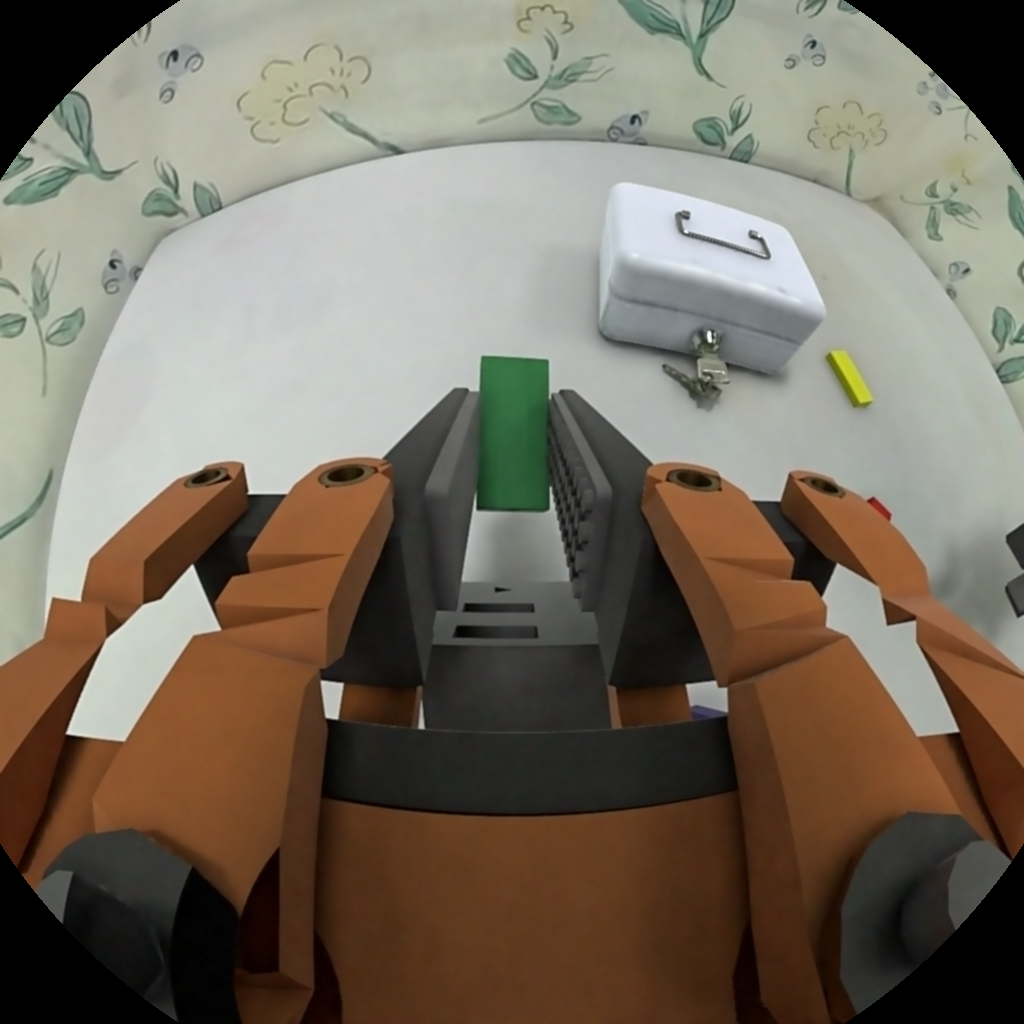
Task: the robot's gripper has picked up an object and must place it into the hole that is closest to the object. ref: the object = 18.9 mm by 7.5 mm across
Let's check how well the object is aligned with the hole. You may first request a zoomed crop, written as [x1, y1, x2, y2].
[400, 310, 830, 740]
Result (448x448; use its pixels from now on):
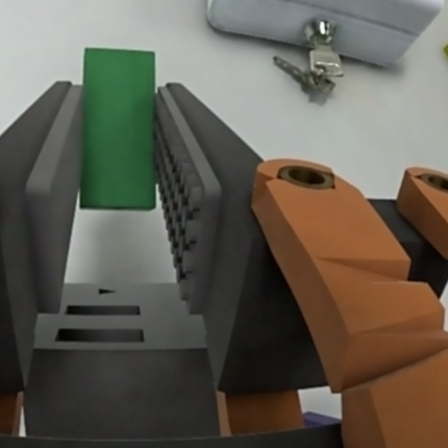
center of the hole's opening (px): (102, 310)
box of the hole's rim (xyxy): [63, 305, 140, 315]
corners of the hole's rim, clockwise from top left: (67, 305), (139, 305), (140, 315), (63, 315)
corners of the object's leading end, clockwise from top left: (79, 207), (156, 208), (151, 211), (78, 209)
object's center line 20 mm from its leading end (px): (117, 132)
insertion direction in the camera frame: [0.00, 1.00, 0.10]
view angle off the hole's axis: 71 degrees
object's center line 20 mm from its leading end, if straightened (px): (116, 129)
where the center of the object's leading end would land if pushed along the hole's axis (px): (117, 310)
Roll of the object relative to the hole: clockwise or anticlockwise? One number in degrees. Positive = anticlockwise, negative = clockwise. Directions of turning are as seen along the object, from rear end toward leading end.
6
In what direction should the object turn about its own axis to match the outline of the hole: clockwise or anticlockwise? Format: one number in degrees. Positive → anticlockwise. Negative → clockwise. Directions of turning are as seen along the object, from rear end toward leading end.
-6
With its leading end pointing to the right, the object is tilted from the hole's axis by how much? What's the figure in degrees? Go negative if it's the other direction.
-1
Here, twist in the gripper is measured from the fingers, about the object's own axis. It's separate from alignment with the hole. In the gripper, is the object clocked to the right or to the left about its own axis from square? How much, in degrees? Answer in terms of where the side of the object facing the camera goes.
right, 5 degrees
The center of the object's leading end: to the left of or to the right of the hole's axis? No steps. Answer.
right
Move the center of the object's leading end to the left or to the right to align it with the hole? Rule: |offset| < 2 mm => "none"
left
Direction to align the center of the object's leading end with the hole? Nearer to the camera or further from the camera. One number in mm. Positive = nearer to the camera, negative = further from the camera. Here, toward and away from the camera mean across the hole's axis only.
0
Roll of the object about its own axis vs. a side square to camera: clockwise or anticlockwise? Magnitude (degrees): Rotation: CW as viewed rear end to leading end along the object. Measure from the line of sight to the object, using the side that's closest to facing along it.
anticlockwise, 6 degrees
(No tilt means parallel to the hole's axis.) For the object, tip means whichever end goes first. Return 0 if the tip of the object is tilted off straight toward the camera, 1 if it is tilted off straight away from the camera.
0
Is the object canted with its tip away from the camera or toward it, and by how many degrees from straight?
Tip toward the camera, 11°
